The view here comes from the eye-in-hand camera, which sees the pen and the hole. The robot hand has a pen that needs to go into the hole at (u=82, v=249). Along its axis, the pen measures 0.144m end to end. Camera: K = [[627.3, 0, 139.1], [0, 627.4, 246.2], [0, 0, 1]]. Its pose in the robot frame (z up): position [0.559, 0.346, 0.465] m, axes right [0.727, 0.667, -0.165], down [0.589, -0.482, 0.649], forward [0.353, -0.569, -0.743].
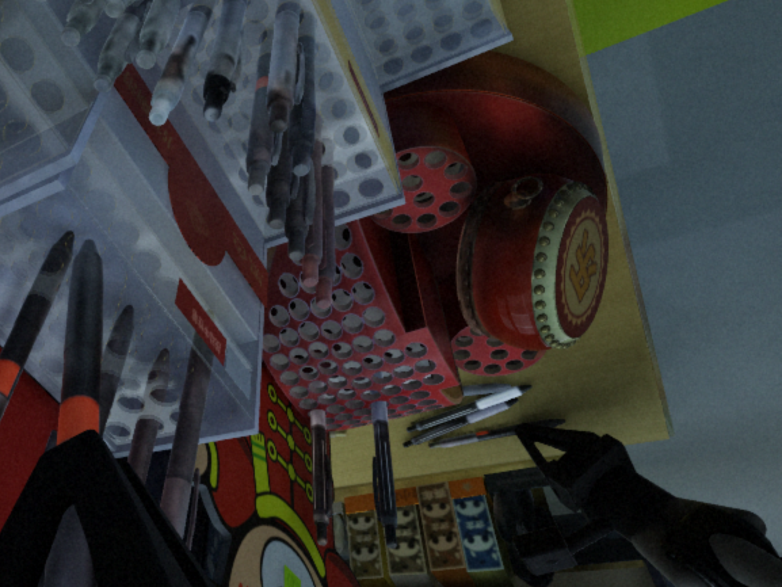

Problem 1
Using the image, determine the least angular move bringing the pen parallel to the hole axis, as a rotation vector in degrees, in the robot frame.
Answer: [14, -3, 0]
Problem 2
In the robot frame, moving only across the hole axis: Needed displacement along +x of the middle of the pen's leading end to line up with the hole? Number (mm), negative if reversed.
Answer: 1.4
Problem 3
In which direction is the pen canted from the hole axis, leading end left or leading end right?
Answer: Left
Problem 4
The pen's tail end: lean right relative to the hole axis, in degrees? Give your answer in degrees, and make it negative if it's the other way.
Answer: 9
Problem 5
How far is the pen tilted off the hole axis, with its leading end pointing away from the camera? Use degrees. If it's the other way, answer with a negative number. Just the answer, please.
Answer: 11
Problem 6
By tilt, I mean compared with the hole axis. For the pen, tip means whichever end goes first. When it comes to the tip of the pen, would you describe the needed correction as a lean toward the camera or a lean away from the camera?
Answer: Toward
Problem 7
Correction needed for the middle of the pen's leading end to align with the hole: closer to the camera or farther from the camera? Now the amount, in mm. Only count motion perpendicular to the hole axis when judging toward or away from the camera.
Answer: 6.4 mm farther
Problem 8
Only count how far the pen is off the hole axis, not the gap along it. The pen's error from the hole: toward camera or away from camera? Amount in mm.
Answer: Toward camera, 6.4 mm.
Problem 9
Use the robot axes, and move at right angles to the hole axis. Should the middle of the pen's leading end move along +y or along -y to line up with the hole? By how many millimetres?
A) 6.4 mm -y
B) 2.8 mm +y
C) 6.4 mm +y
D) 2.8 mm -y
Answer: A
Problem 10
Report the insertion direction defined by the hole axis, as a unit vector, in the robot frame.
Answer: [0.00, 0.00, -1.00]
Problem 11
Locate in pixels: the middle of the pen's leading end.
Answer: (89, 242)
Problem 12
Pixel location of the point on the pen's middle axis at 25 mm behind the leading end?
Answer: (86, 284)
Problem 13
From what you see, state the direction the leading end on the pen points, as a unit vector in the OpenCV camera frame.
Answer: [-0.04, -0.55, 0.84]
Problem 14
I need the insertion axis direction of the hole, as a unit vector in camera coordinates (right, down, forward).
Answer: [0.17, -0.65, 0.74]
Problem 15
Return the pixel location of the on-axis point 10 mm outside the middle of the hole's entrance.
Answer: (75, 268)
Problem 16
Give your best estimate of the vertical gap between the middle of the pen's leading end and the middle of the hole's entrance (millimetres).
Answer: 2.1
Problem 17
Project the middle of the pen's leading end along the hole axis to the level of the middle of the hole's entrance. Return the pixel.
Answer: (90, 238)
